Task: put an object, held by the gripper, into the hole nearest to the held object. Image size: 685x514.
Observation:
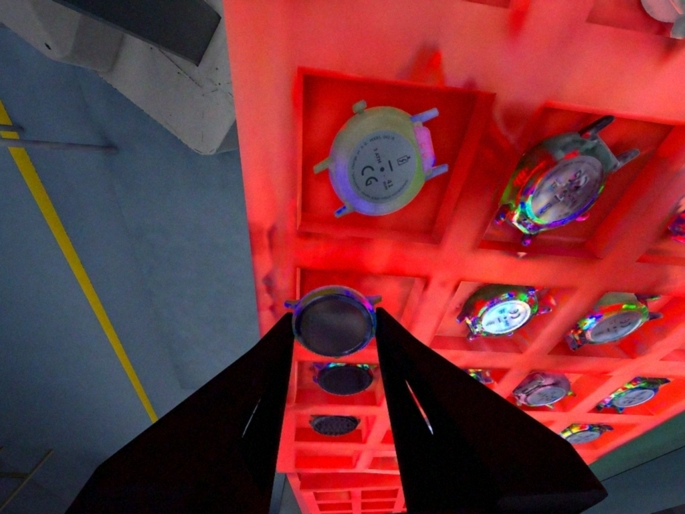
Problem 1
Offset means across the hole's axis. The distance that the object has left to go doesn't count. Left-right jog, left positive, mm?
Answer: -11.5 mm
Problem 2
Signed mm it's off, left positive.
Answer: 11.5 mm
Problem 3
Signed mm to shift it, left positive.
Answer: -11.5 mm
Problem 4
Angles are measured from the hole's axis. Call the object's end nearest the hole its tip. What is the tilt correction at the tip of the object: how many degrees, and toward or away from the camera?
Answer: 8.1° toward the camera
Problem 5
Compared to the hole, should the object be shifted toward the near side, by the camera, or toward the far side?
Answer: Toward the far side, 5.1 mm.
